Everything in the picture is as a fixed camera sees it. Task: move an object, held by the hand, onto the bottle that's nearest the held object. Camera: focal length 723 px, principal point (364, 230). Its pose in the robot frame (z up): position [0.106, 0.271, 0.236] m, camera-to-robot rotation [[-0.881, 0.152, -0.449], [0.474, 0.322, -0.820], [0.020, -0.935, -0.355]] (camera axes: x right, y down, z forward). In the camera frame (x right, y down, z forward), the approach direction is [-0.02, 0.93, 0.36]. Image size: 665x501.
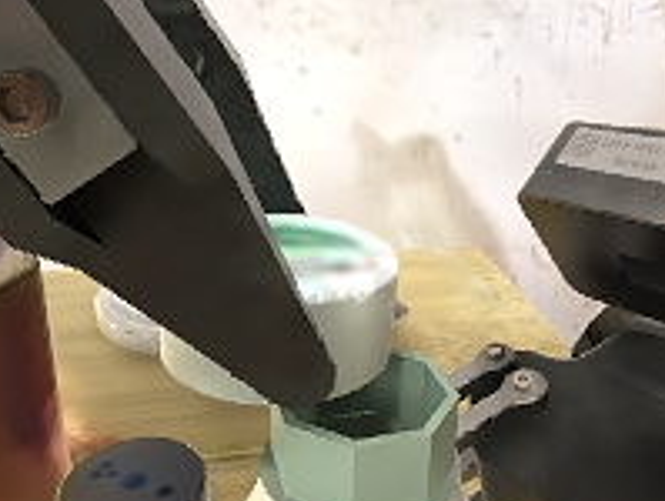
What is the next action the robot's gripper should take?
Swing the object's rear end 3° to the left, pivoting on its lower end. Move the object 11.6 mm to the right and 3.9 mm nearer to the camera. Then slide it straight on.

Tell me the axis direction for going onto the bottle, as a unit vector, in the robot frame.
[0.00, 0.00, -1.00]

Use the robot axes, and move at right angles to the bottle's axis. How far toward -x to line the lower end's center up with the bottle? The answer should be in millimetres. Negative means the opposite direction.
+8.8

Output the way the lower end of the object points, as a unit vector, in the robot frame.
[0.06, 0.00, -1.00]

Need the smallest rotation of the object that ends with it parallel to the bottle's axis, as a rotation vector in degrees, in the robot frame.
[0, 3, 0]

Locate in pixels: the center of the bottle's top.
(364, 387)

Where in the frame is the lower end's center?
(277, 347)

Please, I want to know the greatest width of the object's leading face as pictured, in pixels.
228

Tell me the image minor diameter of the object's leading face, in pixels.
110

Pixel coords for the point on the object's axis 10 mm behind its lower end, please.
(280, 279)

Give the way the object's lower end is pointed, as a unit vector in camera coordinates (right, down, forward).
[-0.07, 0.94, 0.33]

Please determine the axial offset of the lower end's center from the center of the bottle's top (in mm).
4.0

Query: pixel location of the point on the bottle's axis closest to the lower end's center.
(364, 361)

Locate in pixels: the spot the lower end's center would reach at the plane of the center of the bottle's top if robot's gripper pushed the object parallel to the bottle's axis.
(278, 373)

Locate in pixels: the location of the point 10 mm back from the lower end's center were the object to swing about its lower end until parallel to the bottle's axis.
(275, 280)
